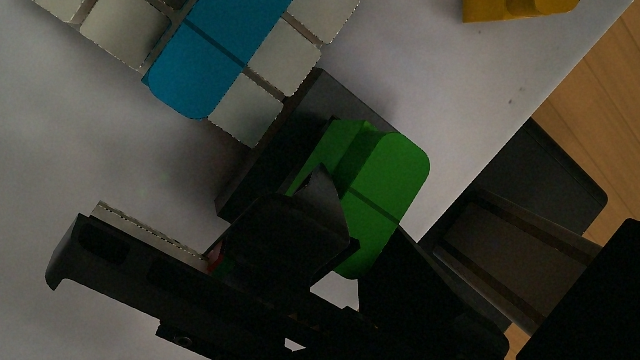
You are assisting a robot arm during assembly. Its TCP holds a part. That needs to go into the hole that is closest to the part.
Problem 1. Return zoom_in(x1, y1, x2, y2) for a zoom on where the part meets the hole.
zoom_in(170, 80, 400, 310)
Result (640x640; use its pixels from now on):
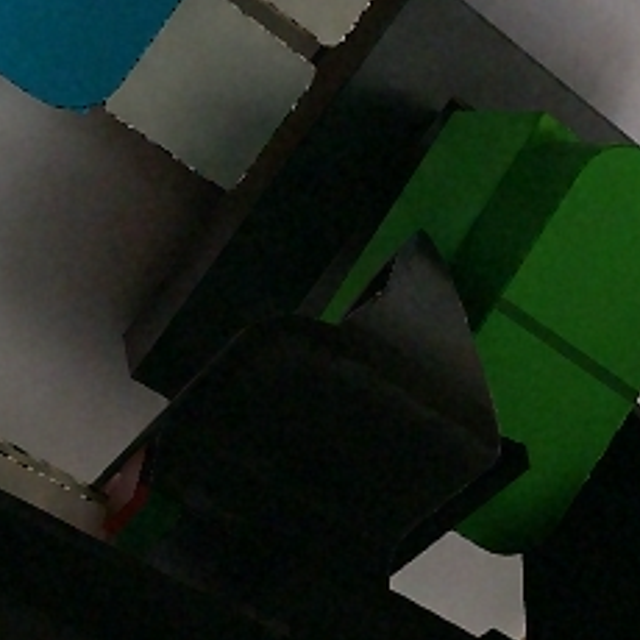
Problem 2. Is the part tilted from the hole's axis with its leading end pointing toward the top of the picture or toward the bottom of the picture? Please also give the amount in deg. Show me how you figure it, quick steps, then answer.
Leading end at (426, 292)
50 mm back along its center line: (544, 341)
If it were straight, that would be at (523, 393)
The difference has a component of 48.4 px toward the top of the picture
At about 6.37 px/mm, that's 48.4 / 6.37 = 7.6 mm
Its back end leans asin(7.6 / 50) = 9° that way, so its leading end points toward the bottom of the picture
So: Down, 9°
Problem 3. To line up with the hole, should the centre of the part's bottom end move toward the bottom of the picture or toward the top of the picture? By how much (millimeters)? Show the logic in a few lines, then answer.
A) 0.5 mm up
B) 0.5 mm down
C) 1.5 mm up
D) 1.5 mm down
Leading end at (426, 292), hole at (418, 280)
Gap along the axis ≈ 12.3 mm
Pushed straight in, it lands at (408, 273)
Its miss has a component of 7.3 px toward the top of the picture
Scale that way ≈ 4.93 px/mm
Offset = 7.3 / 4.93 = 1.5 mm
So: D
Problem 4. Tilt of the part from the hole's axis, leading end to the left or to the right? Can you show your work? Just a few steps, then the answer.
Leading end at (426, 292)
50 mm back along its center line: (544, 341)
If it were straight, that would be at (523, 393)
The difference has a component of 21.0 px to the right
At about 6.42 px/mm, that's 21.0 / 6.42 = 3.3 mm
Its back end leans asin(3.3 / 50) = 4° that way, so its leading end points to the left
So: Left
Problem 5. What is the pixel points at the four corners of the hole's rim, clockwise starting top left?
(454, 93), (580, 191), (384, 454), (250, 372)
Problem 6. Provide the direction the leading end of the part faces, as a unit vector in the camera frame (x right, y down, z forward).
[-0.34, -0.13, 0.93]
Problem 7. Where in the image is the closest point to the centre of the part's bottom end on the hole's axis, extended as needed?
(436, 299)
